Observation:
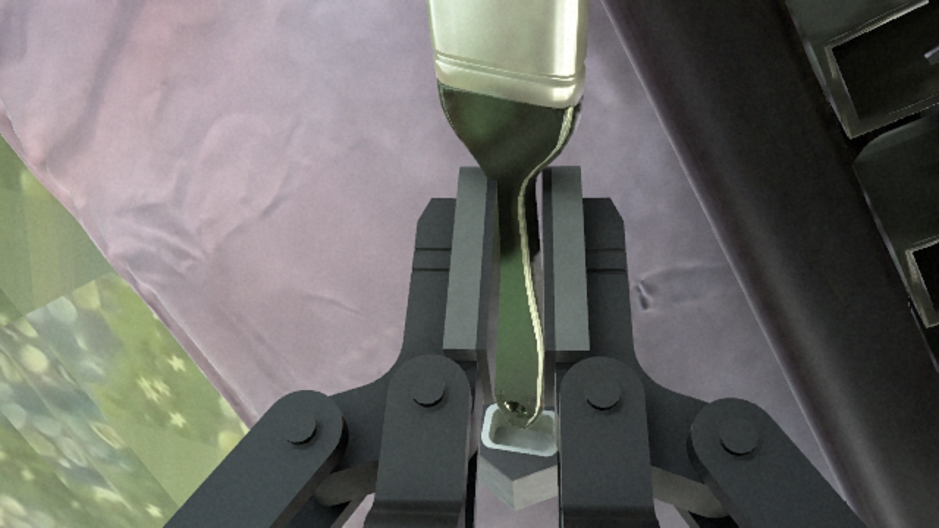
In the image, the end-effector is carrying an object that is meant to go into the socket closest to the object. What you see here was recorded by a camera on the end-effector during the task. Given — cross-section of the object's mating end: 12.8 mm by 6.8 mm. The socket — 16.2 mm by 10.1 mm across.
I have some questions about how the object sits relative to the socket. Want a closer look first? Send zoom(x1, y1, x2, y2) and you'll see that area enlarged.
zoom(390, 308, 610, 528)
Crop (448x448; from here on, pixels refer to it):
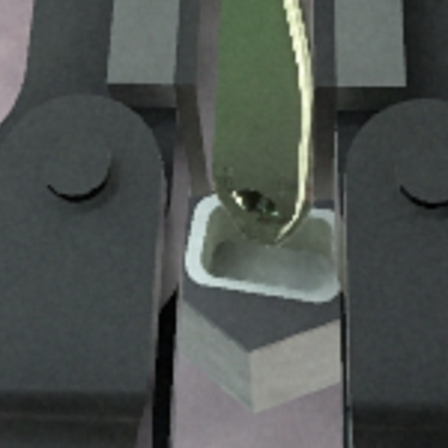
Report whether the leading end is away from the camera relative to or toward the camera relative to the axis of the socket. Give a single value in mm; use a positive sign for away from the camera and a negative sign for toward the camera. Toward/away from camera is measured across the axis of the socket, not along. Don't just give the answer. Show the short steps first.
Leading end at (267, 224), socket at (267, 246)
Gap along the axis ≈ 2.5 mm
Pushed straight in, it lands at (268, 232)
Its miss has a component of 14.5 px away from the camera
Scale that way ≈ 7.38 px/mm
Offset = 14.5 / 7.38 = 2.0 mm
=> +2.0
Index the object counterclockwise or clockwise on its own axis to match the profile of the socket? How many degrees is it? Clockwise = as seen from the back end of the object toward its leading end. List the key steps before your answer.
Across its leading end, its midline runs from (243, 216) to (292, 232)
Matched to the socket, that would run from (242, 220) to (293, 228)
So it's rolled about 11° clockwise
=> Counterclockwise, 11°
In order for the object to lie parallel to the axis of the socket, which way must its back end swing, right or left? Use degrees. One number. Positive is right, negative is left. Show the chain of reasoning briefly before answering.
Leading end at (267, 224)
30 mm back along its center line: (262, 92)
If it were straight, that would be at (263, 111)
The difference has a component of 0.6 px left
At about 9.0 px/mm, that's 0.6 / 9.0 = 0.1 mm
Its back end leans asin(0.1 / 30) = 0° that way
=> 0
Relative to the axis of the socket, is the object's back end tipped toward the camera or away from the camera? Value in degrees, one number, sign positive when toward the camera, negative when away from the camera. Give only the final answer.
-5
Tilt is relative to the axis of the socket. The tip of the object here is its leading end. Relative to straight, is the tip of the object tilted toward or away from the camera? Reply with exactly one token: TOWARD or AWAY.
TOWARD
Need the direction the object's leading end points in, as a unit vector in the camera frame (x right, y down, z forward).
[0.07, 0.64, 0.77]
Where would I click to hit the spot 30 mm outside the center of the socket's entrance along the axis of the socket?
(262, 137)
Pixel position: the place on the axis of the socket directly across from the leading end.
(266, 239)
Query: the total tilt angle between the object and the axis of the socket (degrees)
5°
